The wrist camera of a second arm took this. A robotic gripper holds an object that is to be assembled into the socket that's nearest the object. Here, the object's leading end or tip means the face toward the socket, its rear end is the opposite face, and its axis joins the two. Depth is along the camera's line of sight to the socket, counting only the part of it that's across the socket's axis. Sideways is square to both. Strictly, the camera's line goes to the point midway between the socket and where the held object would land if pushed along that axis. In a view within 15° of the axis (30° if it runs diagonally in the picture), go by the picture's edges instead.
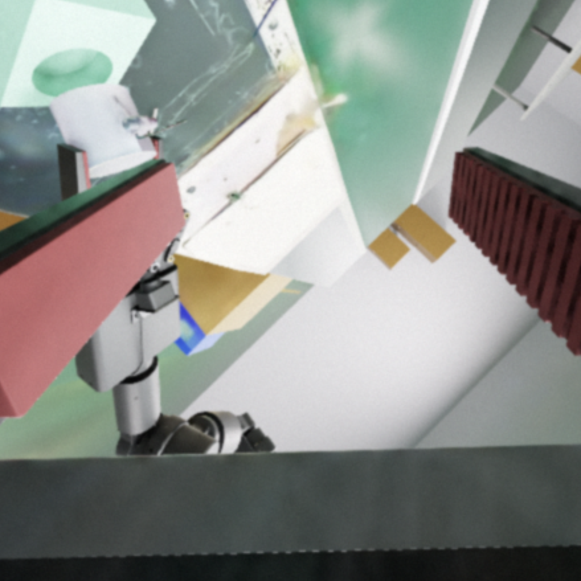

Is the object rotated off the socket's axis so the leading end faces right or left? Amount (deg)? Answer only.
Right, 7°
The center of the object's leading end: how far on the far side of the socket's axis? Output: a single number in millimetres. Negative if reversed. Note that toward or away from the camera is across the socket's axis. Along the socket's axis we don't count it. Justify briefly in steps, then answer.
Leading end at (90, 99), socket at (74, 74)
Gap along the axis ≈ 23.3 mm
Pushed straight in, it lands at (75, 74)
Its miss has a component of 0.2 px away from the camera
Scale that way ≈ 0.85 px/mm
Offset = 0.2 / 0.85 = 0.2 mm
So: 0.2
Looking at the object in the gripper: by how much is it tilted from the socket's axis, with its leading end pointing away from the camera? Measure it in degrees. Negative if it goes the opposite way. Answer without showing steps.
-11
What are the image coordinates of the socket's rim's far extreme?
(86, 93)
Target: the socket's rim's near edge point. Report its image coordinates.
(60, 51)
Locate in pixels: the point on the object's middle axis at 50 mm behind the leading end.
(118, 159)
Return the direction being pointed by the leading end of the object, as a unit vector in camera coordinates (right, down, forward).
[-0.37, -0.92, -0.11]
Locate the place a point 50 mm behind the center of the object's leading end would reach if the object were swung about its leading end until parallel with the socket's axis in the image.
(124, 153)
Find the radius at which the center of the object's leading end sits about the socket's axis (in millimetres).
0.3 mm
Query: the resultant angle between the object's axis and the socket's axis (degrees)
13°
